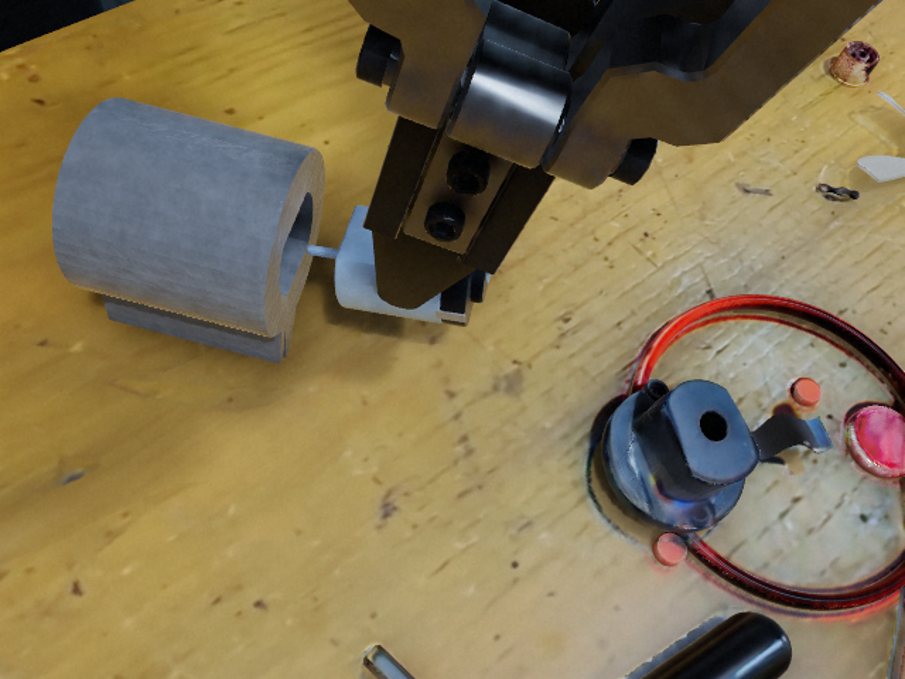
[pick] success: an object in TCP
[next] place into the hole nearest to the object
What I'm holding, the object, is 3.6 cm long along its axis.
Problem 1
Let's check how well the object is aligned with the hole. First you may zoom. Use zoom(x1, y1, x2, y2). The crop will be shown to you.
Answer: zoom(220, 60, 560, 400)
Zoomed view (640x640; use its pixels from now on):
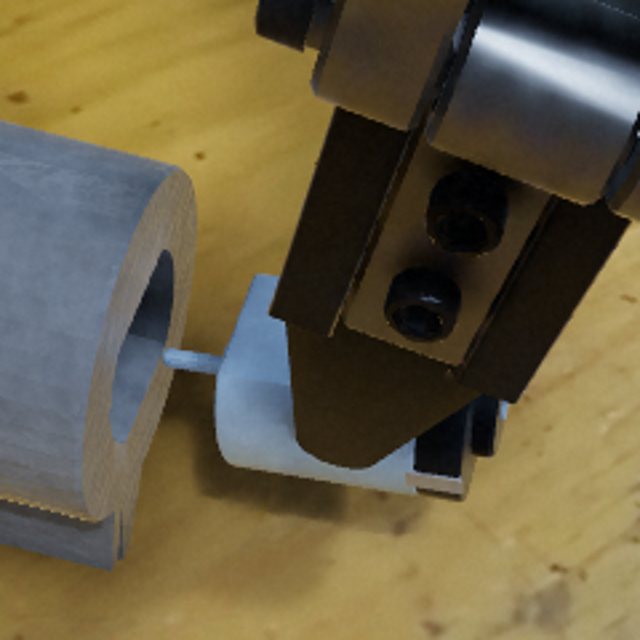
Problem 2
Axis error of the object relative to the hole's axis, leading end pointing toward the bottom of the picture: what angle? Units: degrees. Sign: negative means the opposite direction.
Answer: 5
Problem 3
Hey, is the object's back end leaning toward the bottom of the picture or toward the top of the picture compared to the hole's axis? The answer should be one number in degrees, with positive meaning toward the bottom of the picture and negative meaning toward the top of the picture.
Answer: -5
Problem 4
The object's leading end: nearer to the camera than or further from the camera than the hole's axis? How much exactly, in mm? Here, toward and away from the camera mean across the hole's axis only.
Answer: Further, 0.1 mm
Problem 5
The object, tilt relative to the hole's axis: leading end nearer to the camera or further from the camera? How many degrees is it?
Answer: Further, 7 degrees
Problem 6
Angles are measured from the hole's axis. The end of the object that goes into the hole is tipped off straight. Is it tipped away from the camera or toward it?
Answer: away
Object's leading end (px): (165, 357)
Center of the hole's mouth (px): (143, 347)
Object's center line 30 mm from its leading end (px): (446, 401)
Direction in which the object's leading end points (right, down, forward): [-0.98, -0.17, 0.13]
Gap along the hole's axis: 2.4 mm
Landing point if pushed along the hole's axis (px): (143, 351)
